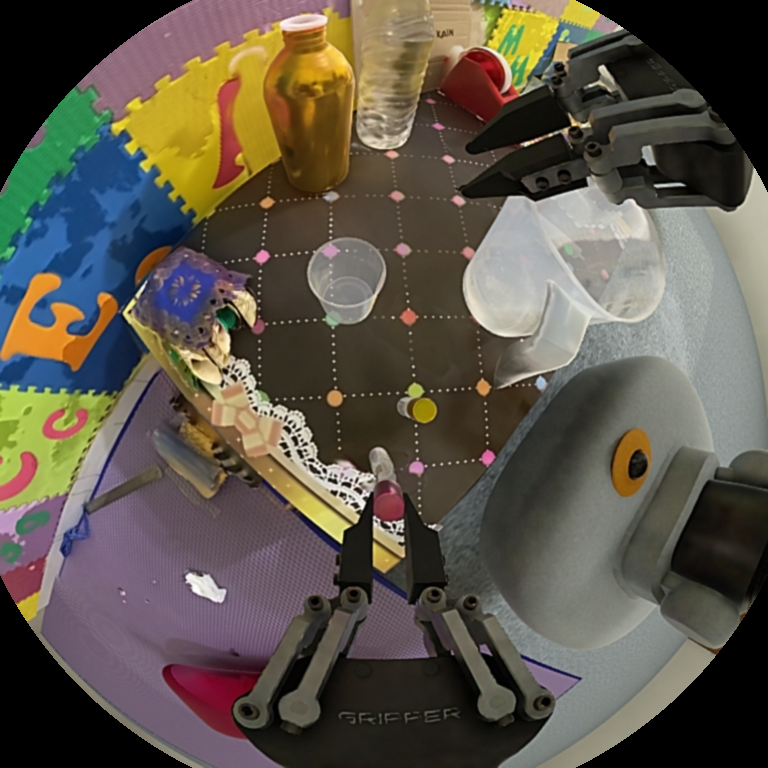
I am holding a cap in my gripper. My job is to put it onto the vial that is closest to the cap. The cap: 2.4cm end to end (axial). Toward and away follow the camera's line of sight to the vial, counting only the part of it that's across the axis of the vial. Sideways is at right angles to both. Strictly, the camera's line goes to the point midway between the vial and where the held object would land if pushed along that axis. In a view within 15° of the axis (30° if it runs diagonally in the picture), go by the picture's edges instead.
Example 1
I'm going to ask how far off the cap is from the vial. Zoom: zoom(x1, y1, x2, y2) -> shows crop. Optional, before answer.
zoom(330, 440, 430, 540)
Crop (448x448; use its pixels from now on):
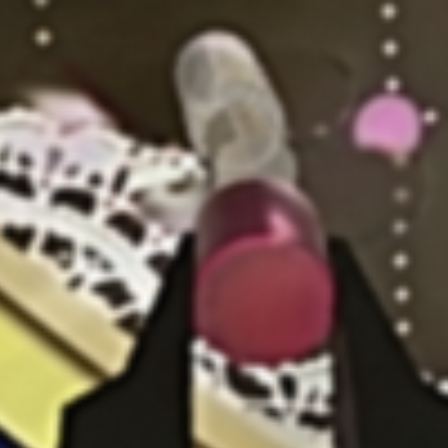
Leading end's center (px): (254, 238)
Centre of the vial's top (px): (255, 172)
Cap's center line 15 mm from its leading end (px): (260, 278)
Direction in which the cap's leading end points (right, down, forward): [-0.03, 0.03, 1.00]
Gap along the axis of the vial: 29.6 mm
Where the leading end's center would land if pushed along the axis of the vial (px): (232, 176)
